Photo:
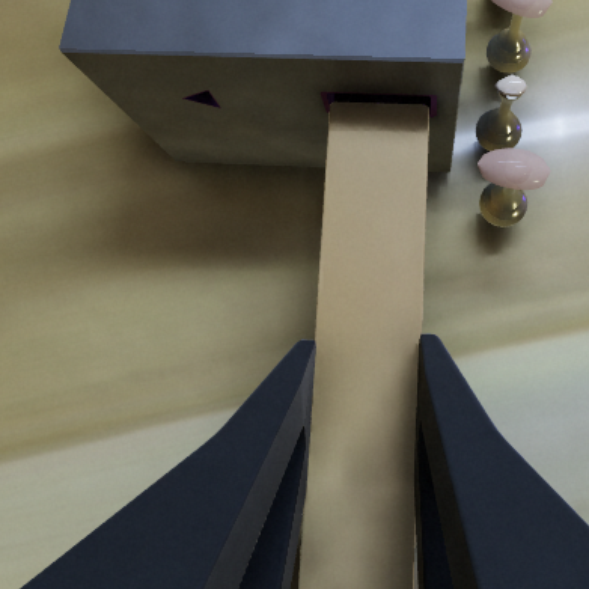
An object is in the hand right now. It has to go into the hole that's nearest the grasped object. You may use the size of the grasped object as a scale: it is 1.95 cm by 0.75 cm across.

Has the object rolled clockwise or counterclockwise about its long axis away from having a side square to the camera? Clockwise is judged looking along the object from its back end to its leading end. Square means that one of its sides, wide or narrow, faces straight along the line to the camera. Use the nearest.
Counterclockwise

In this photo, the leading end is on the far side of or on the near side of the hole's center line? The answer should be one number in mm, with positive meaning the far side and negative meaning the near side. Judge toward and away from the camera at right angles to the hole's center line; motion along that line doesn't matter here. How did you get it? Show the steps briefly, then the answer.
Leading end at [380, 109], hole at [379, 104]
Gap along the axis ≈ 1.1 mm
Pushed straight in, it lands at [380, 104]
Its miss has a component of 0.6 px to the near side
Scale that way ≈ 2.28 px/mm
Offset = 0.6 / 2.28 = 0.3 mm
Final answer: -0.3

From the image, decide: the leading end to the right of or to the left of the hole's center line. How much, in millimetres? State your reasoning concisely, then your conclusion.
Leading end at [380, 109], hole at [379, 104]
Gap along the axis ≈ 1.1 mm
Pushed straight in, it lands at [380, 104]
Its miss has a component of 1.0 px right
Scale that way ≈ 4.97 px/mm
Offset = 1.0 / 4.97 = 0.2 mm
Final answer: Right, 0.2 mm

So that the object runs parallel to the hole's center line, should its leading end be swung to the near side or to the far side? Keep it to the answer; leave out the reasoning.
Far side

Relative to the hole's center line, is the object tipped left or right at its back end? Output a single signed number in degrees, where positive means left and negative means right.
-1

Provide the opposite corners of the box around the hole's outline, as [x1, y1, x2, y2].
[325, 92, 430, 115]

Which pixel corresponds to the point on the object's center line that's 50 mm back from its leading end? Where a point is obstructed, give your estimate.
[367, 365]

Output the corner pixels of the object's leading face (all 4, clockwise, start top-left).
[329, 100], [429, 103], [428, 117], [333, 114]

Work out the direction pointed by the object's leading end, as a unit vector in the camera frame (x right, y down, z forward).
[0.05, -0.98, 0.19]
